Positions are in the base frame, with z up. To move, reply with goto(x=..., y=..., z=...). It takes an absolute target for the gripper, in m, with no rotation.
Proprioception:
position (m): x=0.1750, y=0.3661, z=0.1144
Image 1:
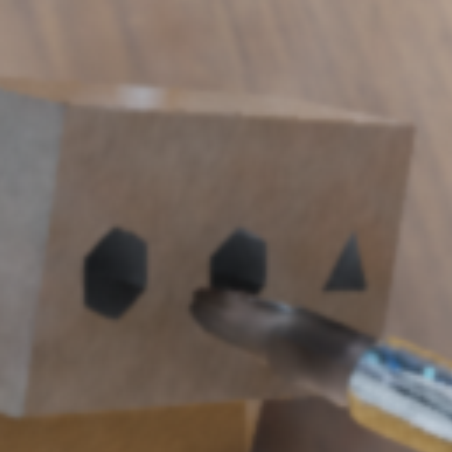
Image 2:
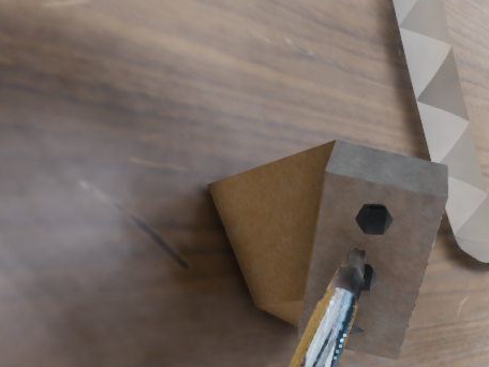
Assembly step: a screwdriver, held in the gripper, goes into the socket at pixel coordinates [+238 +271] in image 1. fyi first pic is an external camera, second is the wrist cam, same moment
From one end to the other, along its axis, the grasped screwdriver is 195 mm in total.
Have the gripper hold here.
goto(x=0.1750, y=0.3661, z=0.1144)
